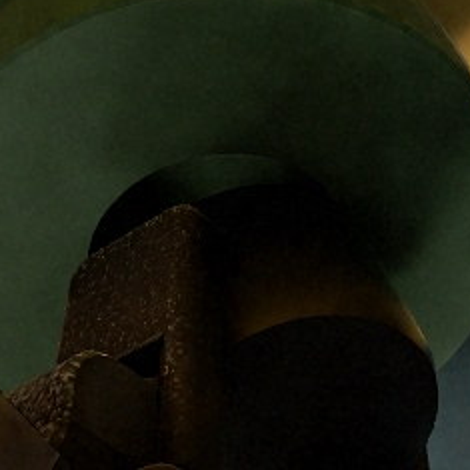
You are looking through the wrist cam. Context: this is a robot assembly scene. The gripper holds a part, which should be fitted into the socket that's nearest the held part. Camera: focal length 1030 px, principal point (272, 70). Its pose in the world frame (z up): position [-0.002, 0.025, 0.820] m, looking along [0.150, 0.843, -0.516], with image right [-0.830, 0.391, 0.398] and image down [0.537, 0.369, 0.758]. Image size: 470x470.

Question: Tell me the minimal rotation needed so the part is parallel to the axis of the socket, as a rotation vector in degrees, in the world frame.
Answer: [0, 7, 4]

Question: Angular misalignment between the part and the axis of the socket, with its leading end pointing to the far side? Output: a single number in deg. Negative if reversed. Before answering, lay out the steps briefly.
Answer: Leading end at (249, 294)
20 mm back along its center line: (287, 389)
If it were straight, that would be at (269, 401)
The difference has a component of 7.3 px to the near side
At about 5.47 px/mm, that's 7.3 / 5.47 = 1.3 mm
Its rear end leans asin(1.3 / 20) = 4° that way, so its leading end points to the far side
So: 4

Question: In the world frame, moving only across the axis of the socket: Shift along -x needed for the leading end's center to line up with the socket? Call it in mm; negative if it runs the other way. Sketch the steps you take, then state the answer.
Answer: Move right ≈ -3.3 mm, along [-0.90, 0.38, 0.23]
Move to the far side ≈ -3.6 mm, along [0.44, 0.79, 0.42]
x: -3.3 × -0.9 + -3.6 × 0.44 = 1.4 mm
So: -1.4

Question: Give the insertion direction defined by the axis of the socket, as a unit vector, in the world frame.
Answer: [-0.02, 0.48, -0.88]

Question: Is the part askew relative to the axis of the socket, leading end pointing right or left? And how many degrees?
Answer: Left, 7°

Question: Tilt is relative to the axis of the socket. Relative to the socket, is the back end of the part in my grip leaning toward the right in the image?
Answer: Yes

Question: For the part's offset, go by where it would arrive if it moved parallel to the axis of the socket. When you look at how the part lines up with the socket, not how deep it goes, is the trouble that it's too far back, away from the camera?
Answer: Yes

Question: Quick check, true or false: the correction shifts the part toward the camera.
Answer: True

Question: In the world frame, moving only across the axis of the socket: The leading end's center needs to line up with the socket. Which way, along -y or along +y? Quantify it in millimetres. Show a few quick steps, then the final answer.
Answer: Move right ≈ -3.3 mm, along [-0.90, 0.38, 0.23]
Move to the far side ≈ -3.6 mm, along [0.44, 0.79, 0.42]
y: -3.3 × 0.38 + -3.6 × 0.79 = -4.1 mm
So: -y, 4.1 mm

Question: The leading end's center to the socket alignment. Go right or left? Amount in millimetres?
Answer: Left, 3.3 mm

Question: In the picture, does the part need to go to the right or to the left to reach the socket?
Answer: It needs to go to the left.

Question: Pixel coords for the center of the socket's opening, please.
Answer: (220, 262)

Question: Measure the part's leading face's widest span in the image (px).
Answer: 260 px

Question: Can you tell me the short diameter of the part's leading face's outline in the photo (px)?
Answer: 202 px

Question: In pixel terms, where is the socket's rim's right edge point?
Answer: (350, 238)

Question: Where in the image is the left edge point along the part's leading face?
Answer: (121, 329)

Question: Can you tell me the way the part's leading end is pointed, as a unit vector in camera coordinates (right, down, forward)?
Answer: [-0.26, -0.41, 0.87]

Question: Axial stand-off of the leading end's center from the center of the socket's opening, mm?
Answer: 3.8 mm

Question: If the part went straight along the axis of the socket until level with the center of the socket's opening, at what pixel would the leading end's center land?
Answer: (246, 277)
